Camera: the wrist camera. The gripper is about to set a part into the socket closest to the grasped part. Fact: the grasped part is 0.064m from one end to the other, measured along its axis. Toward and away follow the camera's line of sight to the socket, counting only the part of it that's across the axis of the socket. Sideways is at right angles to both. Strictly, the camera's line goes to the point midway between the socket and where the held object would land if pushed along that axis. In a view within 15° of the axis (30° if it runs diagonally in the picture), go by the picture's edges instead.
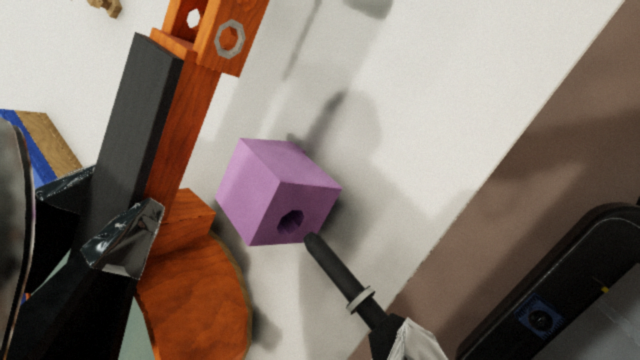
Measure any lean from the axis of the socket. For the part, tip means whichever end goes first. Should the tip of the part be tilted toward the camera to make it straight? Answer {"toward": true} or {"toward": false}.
{"toward": false}
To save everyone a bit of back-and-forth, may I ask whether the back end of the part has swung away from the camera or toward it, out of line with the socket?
Away
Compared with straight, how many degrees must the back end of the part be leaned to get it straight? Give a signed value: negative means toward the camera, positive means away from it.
-13°
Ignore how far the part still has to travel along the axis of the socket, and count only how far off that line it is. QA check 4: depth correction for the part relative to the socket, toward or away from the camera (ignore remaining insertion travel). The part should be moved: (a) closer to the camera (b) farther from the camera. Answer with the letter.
b
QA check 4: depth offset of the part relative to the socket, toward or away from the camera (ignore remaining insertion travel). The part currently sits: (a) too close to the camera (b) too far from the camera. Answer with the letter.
a
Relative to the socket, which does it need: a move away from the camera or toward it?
away
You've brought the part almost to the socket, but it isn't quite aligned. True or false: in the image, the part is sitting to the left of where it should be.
False
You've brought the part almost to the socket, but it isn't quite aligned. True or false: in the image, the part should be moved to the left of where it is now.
True
